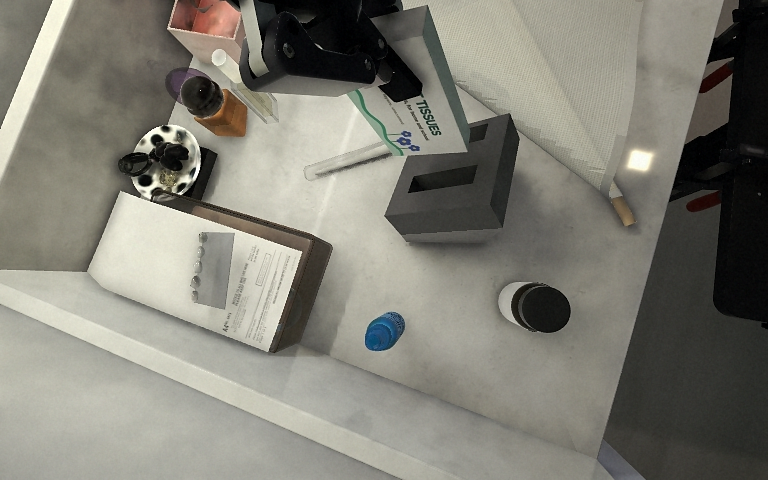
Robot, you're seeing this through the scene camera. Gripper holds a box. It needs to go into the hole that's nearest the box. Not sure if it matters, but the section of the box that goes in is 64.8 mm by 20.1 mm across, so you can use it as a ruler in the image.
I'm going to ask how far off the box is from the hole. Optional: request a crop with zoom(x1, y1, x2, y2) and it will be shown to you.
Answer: zoom(340, 50, 530, 240)
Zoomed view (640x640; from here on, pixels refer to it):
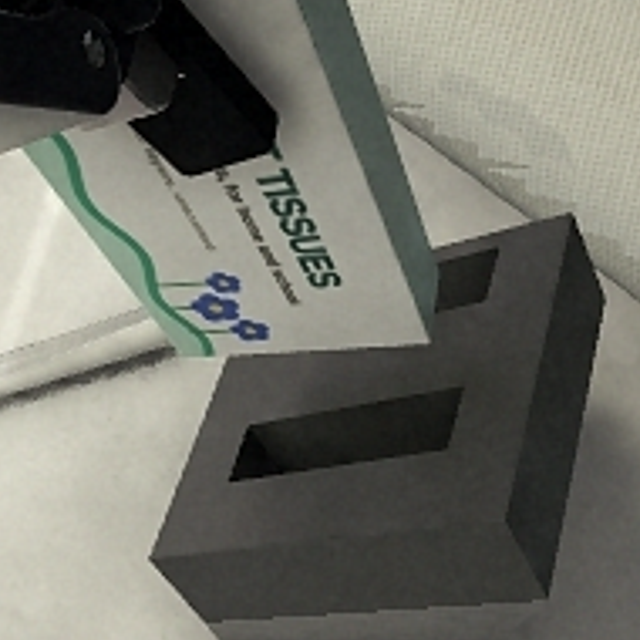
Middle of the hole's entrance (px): (340, 436)
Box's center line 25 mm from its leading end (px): (275, 261)
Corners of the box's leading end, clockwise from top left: (193, 290), (440, 270), (431, 345), (182, 359)
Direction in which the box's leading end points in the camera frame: [0.40, 0.28, 0.87]
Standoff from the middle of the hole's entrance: 36.9 mm
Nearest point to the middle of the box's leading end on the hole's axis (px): (277, 339)
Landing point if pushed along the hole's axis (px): (366, 415)
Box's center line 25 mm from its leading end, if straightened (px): (259, 240)

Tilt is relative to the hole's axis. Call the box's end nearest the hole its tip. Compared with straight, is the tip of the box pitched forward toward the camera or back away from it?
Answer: The tip is pitched back away from the camera.

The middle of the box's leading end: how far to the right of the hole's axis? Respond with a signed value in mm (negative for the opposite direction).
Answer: 8.8

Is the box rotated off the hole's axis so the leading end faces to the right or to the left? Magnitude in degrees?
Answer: 1 deg left
